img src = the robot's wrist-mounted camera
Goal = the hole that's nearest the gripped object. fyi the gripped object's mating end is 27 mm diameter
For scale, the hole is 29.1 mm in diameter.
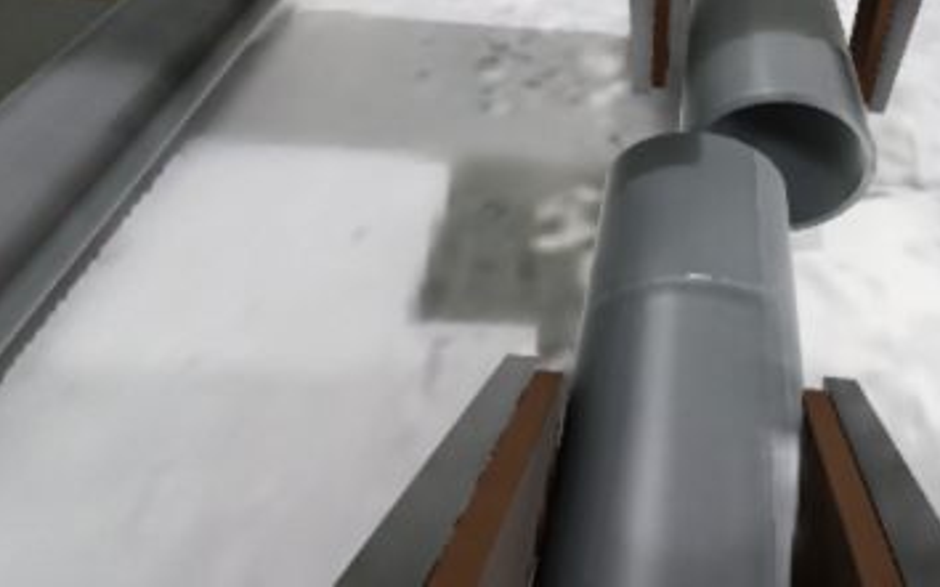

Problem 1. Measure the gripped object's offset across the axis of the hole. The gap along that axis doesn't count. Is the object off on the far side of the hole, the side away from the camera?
No

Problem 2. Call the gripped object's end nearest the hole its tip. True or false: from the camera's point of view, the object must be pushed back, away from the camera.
True

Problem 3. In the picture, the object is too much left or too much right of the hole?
Too much left

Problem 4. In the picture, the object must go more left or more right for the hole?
More right

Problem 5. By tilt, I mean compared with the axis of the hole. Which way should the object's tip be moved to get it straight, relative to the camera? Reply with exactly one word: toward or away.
away
